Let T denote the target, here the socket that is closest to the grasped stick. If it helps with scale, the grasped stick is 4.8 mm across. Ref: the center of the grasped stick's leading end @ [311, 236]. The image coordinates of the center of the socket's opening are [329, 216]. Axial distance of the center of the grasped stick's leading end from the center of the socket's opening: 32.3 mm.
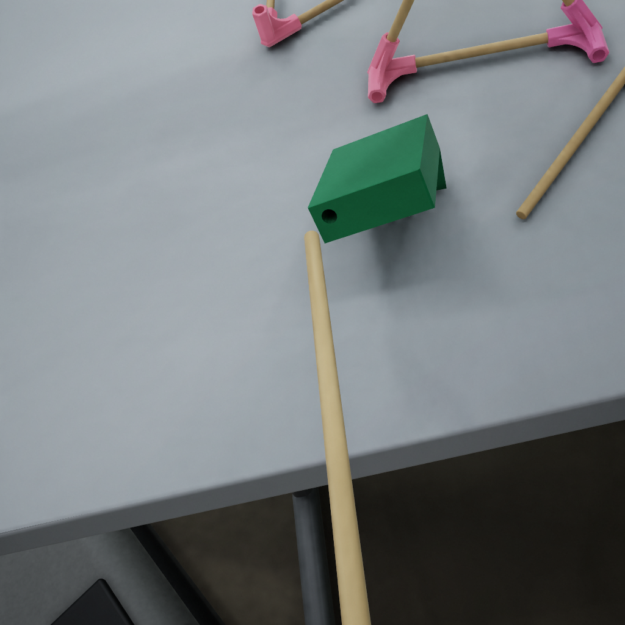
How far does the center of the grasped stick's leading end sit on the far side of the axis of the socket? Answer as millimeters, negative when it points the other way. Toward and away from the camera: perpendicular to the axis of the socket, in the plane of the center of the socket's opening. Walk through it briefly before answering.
Leading end at [311, 236], socket at [329, 216]
Gap along the axis ≈ 32.3 mm
Pushed straight in, it lands at [328, 194]
Its miss has a component of 20.2 px to the near side
Scale that way ≈ 2.58 px/mm
Offset = 20.2 / 2.58 = 7.8 mm
Answer: -7.8
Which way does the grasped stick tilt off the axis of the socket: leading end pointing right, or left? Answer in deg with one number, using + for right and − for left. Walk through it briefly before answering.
Leading end at [311, 236]
50 mm back along its center line: [322, 335]
If it were straight, that would be at [276, 326]
The difference has a component of 46.6 px right
At about 3.96 px/mm, that's 46.6 / 3.96 = 11.8 mm
Its tail end leans asin(11.8 / 50) = 14° that way, so its leading end points left
Answer: -14
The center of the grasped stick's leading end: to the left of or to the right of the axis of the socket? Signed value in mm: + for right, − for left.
-3.1
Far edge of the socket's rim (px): [326, 223]
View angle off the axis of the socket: 27 degrees
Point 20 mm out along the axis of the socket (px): [319, 242]
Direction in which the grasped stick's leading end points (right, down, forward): [-0.06, -0.59, 0.81]
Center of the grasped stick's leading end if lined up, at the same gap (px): [313, 260]
